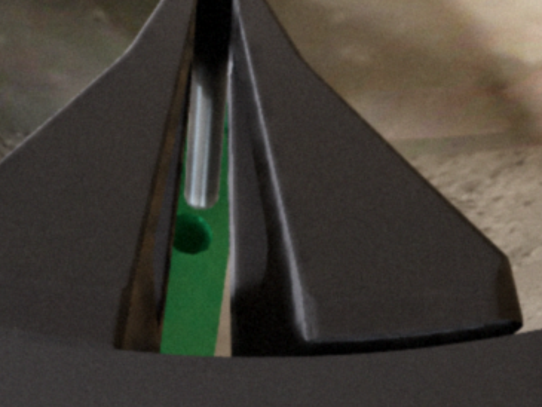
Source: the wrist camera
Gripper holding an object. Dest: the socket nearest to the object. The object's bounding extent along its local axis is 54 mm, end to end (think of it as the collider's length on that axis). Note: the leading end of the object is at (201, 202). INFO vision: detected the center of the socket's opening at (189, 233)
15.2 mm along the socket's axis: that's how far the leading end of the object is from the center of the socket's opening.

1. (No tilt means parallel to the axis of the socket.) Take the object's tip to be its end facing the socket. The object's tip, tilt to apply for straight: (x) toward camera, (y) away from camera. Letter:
y
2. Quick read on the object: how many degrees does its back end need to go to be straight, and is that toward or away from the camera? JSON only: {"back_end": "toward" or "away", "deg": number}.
{"back_end": "toward", "deg": 16}
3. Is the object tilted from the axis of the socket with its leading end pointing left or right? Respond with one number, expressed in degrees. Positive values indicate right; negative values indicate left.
15
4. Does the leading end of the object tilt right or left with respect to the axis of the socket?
right
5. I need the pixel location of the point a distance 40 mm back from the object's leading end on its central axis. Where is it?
(212, 38)
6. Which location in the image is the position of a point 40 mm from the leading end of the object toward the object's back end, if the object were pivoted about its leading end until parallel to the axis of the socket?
(251, 85)
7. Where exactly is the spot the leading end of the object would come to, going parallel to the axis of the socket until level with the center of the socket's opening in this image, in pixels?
(186, 233)
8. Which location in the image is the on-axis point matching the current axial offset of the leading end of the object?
(203, 202)
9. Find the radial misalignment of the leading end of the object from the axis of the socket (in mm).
1 mm
